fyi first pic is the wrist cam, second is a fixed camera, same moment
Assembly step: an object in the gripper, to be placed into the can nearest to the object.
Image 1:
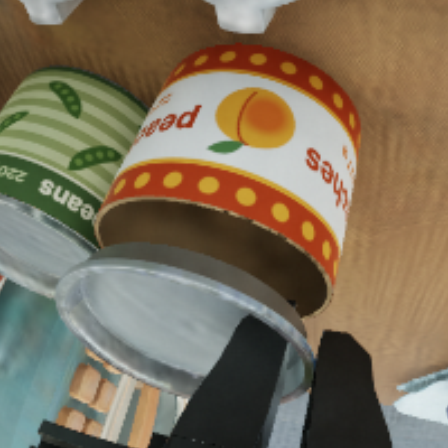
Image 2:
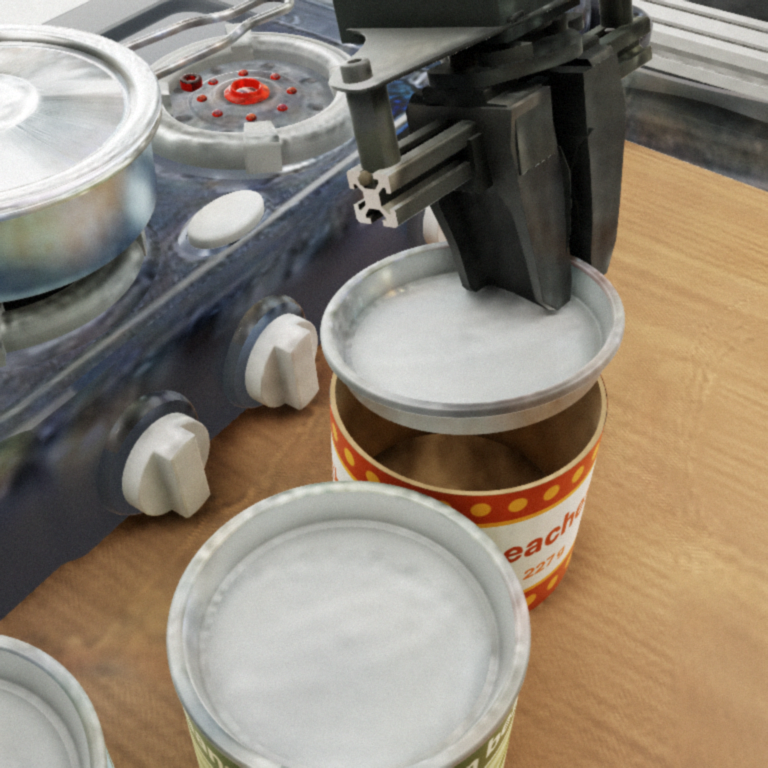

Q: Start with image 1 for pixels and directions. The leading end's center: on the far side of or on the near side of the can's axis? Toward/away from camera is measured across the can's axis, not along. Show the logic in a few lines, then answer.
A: Image 1: leading end at (190, 319), can at (209, 270)
Image 2: leading end at (471, 348), can at (467, 390)
Let g be the gap along the axis, d the offset away from image 1's camera, and s the offset to the right in image 1
s ≈ -0.8 mm
In image 1 it looks 13.6 mm out along the axis: 0.91 g + 0.41 d = 13.6
In image 2 it looks 9.5 mm out along the axis: 0.71 g - 0.52 d + 0.48 s = 9.5
Solving: g = 14.6 mm, d = 0.9 mm
Final answer: far side
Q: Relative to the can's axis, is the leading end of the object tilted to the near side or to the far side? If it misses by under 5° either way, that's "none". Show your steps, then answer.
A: If it were straight, the object would be seen about 71° from end-on
It's seen about 62° from end-on
Its tail end leans 71 - 62 = 9° to the near side, so its leading end points to the far side
Final answer: far side
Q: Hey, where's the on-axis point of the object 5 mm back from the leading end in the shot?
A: (184, 336)
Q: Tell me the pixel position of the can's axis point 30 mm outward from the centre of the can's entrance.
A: (175, 375)
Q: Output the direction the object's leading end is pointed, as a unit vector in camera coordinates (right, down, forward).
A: [0.18, -0.62, 0.76]
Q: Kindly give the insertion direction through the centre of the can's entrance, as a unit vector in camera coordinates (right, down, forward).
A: [0.21, -0.73, 0.65]
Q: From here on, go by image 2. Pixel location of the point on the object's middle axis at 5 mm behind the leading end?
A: (470, 330)
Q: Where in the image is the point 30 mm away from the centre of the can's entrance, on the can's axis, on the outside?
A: (476, 292)
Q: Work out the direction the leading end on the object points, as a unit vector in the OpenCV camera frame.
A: [0.10, 0.78, 0.61]
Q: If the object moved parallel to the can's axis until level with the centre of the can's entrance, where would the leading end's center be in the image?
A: (467, 393)
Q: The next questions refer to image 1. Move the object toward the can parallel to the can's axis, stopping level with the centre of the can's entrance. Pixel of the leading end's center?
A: (206, 270)
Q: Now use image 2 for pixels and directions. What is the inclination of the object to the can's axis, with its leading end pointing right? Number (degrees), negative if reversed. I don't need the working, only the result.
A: 7
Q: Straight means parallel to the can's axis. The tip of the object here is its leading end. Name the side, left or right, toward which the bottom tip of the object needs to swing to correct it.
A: left
